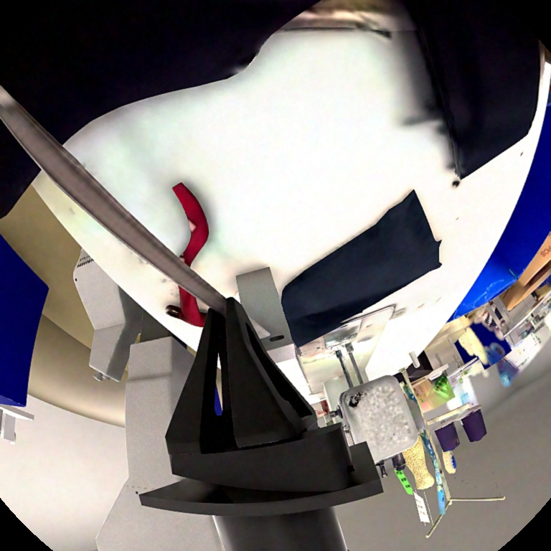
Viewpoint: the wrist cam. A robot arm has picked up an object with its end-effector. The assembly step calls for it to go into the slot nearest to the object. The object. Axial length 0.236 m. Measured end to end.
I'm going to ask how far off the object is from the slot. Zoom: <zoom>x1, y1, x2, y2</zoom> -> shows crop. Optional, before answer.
<zoom>230, 280, 330, 380</zoom>
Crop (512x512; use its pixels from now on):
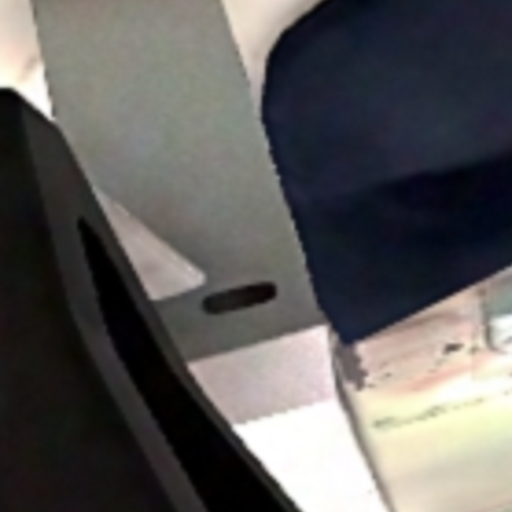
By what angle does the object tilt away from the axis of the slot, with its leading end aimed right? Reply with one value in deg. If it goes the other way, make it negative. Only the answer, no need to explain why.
12
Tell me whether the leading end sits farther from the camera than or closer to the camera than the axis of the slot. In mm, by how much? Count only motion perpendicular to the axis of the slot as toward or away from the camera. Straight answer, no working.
closer, 0.5 mm
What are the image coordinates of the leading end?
[175, 288]
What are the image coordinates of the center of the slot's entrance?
[239, 298]
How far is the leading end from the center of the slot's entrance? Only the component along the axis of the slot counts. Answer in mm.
12.0 mm
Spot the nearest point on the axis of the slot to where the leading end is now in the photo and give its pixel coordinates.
[230, 267]
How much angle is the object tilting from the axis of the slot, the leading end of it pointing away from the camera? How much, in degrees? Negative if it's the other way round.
8
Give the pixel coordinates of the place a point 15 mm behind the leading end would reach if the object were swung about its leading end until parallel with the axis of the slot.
[159, 246]
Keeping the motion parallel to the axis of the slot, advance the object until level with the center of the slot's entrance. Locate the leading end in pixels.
[187, 318]
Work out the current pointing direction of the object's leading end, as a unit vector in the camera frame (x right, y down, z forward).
[0.28, 0.45, 0.85]
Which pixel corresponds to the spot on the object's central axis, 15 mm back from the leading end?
[143, 266]
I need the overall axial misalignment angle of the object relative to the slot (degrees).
15°
